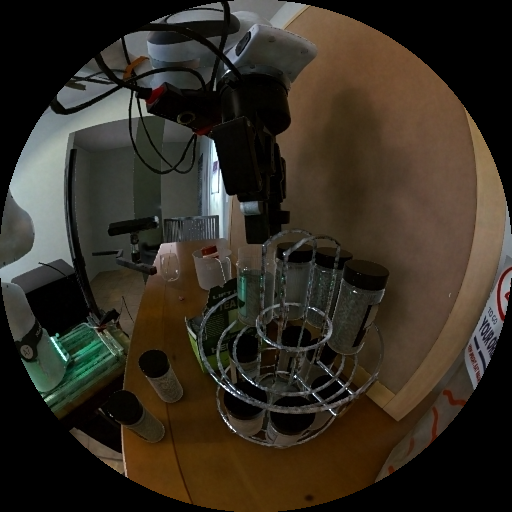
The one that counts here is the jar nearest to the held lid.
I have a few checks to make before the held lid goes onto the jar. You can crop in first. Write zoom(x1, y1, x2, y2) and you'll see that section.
zoom(210, 190, 310, 290)
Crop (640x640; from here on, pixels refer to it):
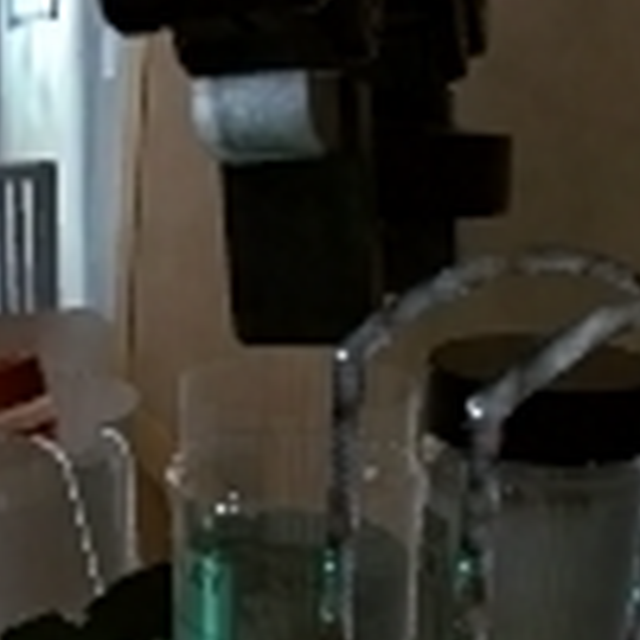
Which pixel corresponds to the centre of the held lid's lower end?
(373, 202)
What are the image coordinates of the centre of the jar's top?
(297, 462)
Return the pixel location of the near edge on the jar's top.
(291, 509)
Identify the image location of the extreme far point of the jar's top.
(301, 423)
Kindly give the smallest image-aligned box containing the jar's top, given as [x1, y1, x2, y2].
[171, 424, 424, 509]
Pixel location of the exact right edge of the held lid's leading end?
(510, 209)
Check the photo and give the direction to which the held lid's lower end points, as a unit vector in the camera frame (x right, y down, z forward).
[-0.03, 0.95, 0.30]
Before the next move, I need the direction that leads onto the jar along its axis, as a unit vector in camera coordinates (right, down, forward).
[-0.02, 0.95, 0.30]
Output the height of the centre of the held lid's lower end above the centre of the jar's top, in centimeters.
4.46
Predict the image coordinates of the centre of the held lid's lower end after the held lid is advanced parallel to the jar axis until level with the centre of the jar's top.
(363, 465)
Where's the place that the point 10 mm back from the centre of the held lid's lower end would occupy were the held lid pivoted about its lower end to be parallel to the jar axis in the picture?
(374, 140)
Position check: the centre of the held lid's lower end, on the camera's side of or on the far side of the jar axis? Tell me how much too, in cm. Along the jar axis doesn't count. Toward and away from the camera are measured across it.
Can't tell exactly from this view: somewhere between 0.40 cm to the camera's side and 1.00 cm to the far side. I'd look again from closer, or from another side.
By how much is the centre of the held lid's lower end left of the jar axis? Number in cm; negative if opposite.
-1.14
